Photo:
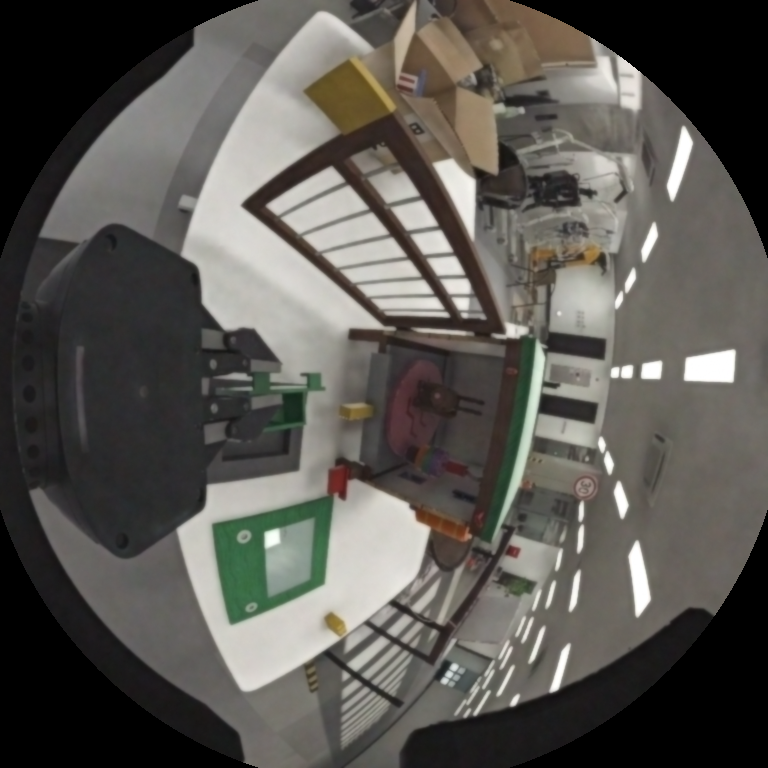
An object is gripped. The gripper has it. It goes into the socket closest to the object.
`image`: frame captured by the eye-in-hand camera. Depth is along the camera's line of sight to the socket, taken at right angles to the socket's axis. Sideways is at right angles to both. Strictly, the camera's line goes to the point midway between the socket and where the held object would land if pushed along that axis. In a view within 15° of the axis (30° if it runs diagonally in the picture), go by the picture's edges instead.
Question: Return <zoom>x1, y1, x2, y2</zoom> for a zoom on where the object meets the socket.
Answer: <zoom>120, 310, 340, 530</zoom>
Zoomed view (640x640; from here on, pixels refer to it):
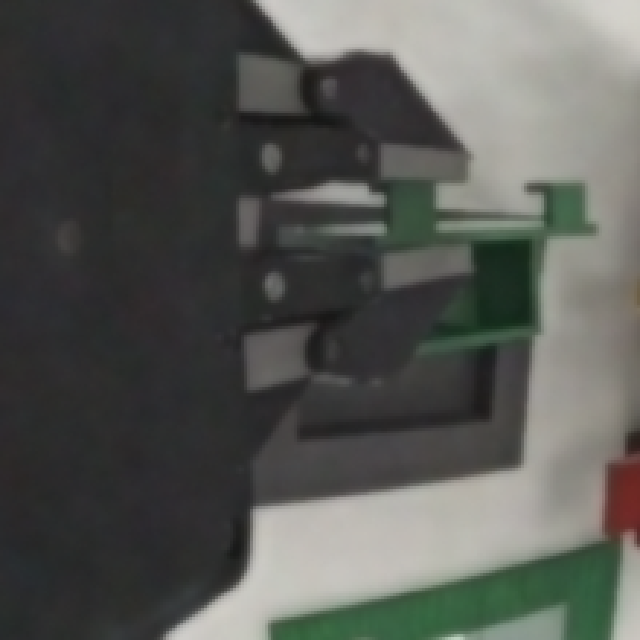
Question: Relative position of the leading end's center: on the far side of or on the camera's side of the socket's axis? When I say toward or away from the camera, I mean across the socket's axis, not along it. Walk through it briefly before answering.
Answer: Leading end at [385, 281], socket at [402, 375]
Gap along the axis ≈ 11.7 mm
Pushed straight in, it lands at [368, 272]
Its miss has a component of 81.0 px towards the camera
Scale that way ≈ 2.9 px/mm
Offset = 81.0 / 2.9 = 27.9 mm
So: camera's side
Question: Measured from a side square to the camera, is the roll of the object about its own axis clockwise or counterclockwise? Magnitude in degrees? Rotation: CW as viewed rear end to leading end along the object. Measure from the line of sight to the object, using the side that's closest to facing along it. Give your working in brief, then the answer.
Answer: Across its leading end, its midline runs from [383, 225] to [388, 337]
Square to the camera, that would run from [392, 225] to [379, 337]
So it's rolled about 11° counterclockwise
So: counterclockwise, 11°
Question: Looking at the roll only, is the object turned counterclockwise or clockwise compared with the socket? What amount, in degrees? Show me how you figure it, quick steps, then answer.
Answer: Across its leading end, its midline runs from [383, 225] to [388, 337]
Matched to the socket, that would run from [387, 225] to [385, 337]
So it's rolled about 5° counterclockwise
So: counterclockwise, 5°
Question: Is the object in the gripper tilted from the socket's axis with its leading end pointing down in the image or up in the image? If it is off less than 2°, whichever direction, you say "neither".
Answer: down
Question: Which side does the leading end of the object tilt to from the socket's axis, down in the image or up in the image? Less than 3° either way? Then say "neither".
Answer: down
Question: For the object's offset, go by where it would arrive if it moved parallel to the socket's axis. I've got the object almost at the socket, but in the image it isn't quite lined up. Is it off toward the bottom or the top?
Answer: top
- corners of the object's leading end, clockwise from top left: [277, 229], [475, 221], [479, 323], [284, 351]
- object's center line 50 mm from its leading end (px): [492, 294]
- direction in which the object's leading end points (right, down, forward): [-0.83, 0.00, 0.55]
